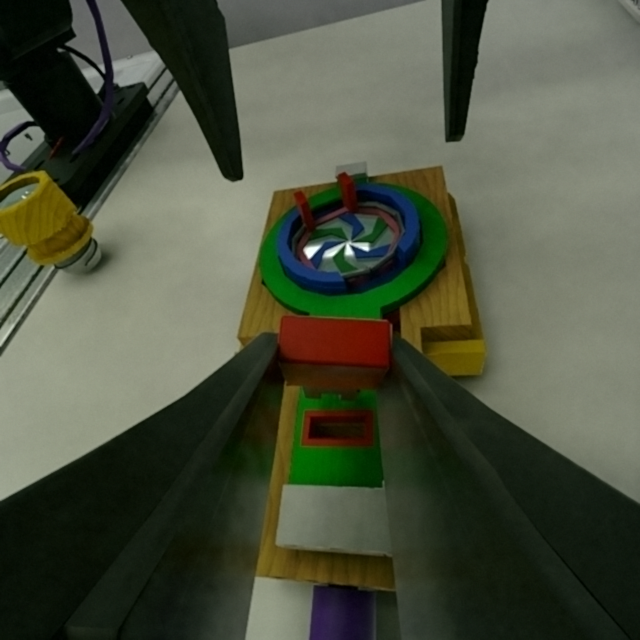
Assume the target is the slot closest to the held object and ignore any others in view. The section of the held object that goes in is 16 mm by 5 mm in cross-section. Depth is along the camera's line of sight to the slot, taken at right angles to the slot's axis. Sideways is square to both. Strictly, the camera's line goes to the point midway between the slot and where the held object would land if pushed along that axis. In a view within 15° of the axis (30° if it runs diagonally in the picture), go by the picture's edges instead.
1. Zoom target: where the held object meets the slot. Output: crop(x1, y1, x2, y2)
crop(210, 260, 450, 500)
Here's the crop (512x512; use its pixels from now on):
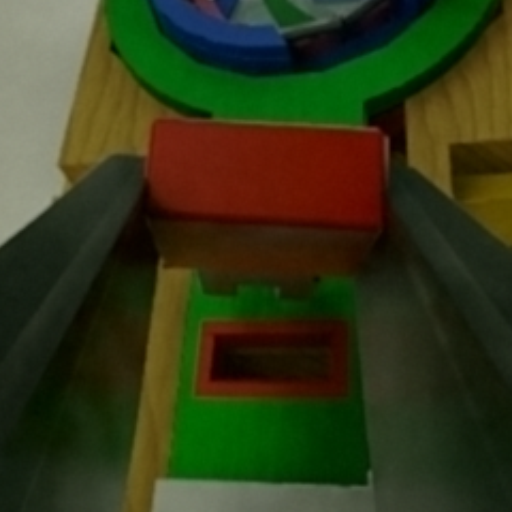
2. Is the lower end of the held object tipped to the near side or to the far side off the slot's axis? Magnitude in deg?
18° to the far side
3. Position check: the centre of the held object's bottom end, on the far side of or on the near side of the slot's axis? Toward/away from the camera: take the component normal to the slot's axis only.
Far side
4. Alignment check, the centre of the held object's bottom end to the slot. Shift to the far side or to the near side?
Near side
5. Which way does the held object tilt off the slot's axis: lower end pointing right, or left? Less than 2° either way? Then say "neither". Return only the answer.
Left
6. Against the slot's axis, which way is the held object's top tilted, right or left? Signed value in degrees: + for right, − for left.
5
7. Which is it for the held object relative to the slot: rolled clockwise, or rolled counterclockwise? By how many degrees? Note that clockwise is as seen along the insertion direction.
0°
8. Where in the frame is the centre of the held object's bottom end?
(256, 286)
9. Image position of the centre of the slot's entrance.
(272, 357)
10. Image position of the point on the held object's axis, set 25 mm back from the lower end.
(260, 245)
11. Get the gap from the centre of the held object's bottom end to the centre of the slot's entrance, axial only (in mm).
4.8
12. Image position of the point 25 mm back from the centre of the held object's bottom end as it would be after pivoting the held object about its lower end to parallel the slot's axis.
(216, 201)
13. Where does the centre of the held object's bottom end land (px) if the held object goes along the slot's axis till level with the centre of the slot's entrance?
(263, 299)
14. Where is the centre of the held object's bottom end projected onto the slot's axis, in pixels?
(265, 345)
